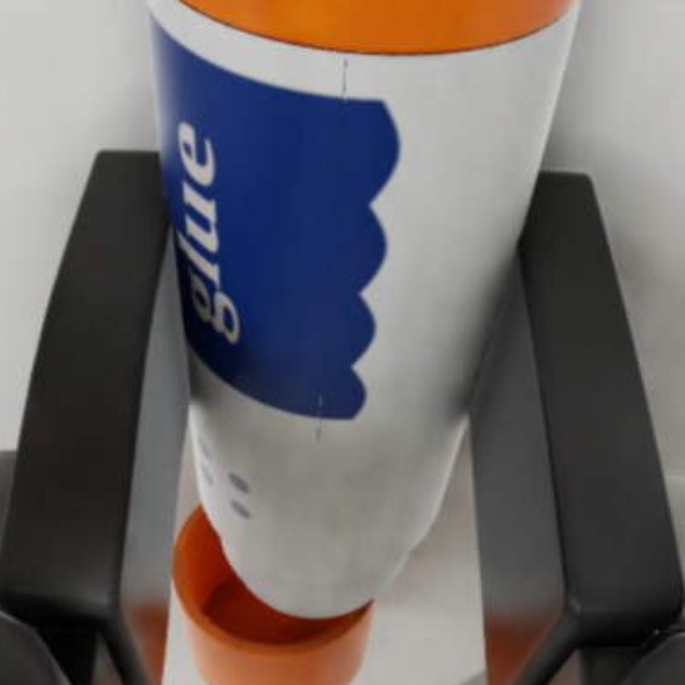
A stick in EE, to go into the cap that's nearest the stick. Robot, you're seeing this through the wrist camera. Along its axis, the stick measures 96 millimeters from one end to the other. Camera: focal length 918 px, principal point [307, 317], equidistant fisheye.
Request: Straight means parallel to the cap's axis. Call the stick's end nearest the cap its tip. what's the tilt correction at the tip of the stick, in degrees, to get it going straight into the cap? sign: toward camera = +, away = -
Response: +4°
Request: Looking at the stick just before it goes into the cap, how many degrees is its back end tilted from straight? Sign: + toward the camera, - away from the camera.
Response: +4°
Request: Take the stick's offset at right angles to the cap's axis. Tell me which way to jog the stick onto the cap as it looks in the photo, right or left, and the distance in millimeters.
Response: Left, 4.9 millimeters
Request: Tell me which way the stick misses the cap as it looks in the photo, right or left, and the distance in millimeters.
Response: Right, 4.9 millimeters
